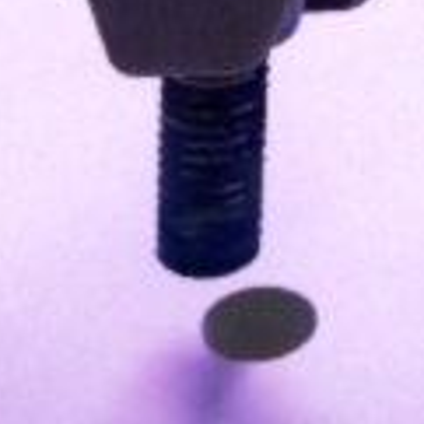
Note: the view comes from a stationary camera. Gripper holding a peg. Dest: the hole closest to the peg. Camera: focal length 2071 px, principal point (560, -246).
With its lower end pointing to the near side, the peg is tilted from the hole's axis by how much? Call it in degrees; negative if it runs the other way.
+2
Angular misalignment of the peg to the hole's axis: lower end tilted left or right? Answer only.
Left
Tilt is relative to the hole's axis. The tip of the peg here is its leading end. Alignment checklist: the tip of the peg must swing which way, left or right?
right
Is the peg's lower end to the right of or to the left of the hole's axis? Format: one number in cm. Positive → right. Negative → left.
-0.35
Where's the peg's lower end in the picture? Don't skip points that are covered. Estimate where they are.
(208, 252)
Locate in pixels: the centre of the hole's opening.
(259, 322)
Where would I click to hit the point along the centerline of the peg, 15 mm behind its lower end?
(214, 79)
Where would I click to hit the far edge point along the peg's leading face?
(206, 222)
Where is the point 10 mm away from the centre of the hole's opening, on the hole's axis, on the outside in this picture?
(252, 215)
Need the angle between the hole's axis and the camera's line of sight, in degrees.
52 degrees
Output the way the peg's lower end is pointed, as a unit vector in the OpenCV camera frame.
[-0.09, 0.93, 0.34]
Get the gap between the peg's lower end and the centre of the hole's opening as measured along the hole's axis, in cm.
0.70 cm
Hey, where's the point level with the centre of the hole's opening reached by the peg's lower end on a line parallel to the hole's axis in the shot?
(213, 326)
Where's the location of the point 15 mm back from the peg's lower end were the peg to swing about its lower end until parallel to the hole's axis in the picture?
(196, 83)
